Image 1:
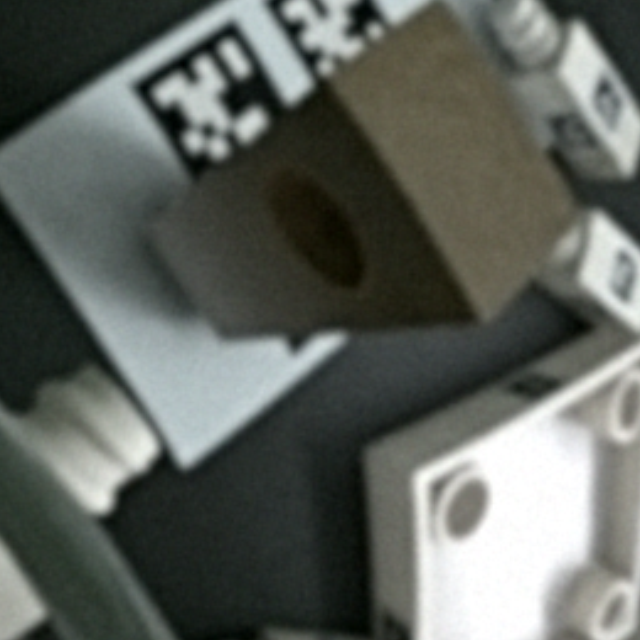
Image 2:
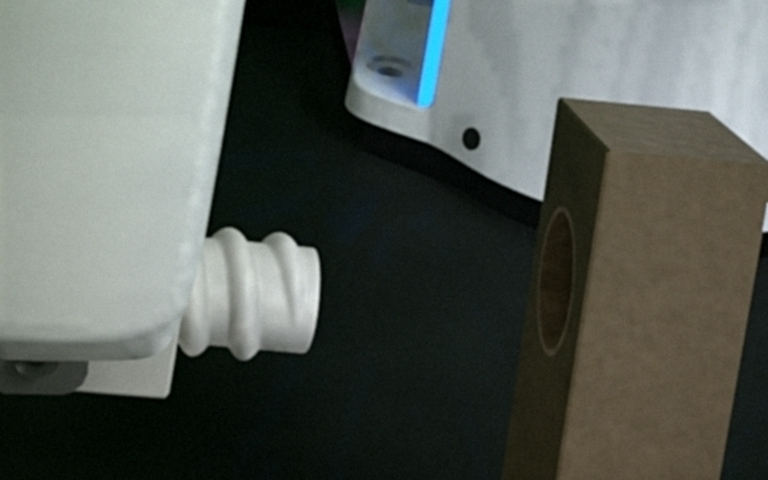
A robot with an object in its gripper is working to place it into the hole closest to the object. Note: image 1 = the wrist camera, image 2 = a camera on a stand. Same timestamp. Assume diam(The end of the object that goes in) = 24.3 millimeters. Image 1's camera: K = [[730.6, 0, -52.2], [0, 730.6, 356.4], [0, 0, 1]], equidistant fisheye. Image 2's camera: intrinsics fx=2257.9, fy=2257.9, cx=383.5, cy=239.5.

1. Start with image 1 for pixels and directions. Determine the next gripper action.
Tilt the object's back end 3° toward the top of the picture, pivoting on its leading end. Move the object 4.0 mm toward the top of the picture and 7.0 mm nearer to the camera. Then slide it straight in.
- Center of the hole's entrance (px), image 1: (315, 230)
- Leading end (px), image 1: (123, 407)
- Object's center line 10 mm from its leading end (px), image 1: (80, 442)
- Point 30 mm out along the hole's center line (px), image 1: (194, 325)
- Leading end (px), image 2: (309, 300)
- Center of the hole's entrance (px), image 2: (555, 280)
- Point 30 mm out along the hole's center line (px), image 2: (402, 268)
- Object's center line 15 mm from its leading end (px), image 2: (230, 293)
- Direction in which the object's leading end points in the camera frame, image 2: [0.97, 0.09, 0.21]
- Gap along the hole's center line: 47.7 mm
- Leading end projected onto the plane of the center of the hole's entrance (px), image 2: (556, 320)
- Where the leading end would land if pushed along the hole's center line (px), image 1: (315, 257)
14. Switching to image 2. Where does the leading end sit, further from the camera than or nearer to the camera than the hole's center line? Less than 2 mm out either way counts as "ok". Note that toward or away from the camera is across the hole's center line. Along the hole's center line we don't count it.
Nearer
